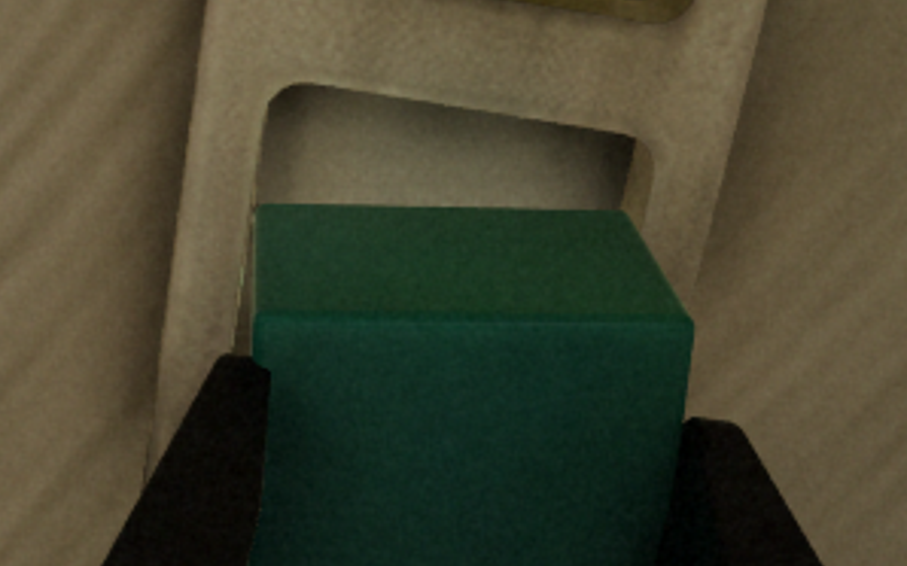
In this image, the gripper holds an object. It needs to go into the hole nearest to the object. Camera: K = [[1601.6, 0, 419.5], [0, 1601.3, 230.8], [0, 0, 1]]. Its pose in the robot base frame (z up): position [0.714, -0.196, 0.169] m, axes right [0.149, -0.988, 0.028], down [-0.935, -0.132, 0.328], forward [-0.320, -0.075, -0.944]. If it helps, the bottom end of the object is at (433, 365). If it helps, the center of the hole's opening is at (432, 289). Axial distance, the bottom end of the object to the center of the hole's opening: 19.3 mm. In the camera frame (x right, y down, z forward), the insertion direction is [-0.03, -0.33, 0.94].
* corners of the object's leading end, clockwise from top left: (253, 198), (630, 206), (595, 515), (247, 515)
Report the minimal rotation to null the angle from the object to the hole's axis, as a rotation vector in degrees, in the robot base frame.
[-4, 2, 0]
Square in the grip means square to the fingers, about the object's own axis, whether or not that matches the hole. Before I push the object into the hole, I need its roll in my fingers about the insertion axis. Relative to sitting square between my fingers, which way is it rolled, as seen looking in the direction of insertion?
Counterclockwise
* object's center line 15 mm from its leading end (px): (451, 444)
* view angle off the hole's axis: 21 degrees
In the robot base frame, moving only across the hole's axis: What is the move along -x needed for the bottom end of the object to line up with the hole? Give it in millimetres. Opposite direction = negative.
0
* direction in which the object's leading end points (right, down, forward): [-0.09, -0.36, 0.93]
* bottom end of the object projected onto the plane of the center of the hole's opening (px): (426, 289)
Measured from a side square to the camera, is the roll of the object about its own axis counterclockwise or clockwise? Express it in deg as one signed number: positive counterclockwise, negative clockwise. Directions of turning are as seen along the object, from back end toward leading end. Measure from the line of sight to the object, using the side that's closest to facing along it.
-15
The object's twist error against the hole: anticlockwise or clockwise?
The twist error is anticlockwise.
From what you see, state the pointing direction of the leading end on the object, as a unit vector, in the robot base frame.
[0.03, 0.07, -1.00]
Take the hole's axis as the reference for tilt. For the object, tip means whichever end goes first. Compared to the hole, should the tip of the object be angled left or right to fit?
Right.
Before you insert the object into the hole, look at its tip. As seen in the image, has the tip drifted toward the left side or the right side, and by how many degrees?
The left side, 4 degrees
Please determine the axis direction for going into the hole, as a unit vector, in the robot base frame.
[0.00, 0.00, -1.00]
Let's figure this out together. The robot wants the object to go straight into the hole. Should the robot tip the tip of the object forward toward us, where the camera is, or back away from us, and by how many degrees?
Back away from us, 2 degrees.
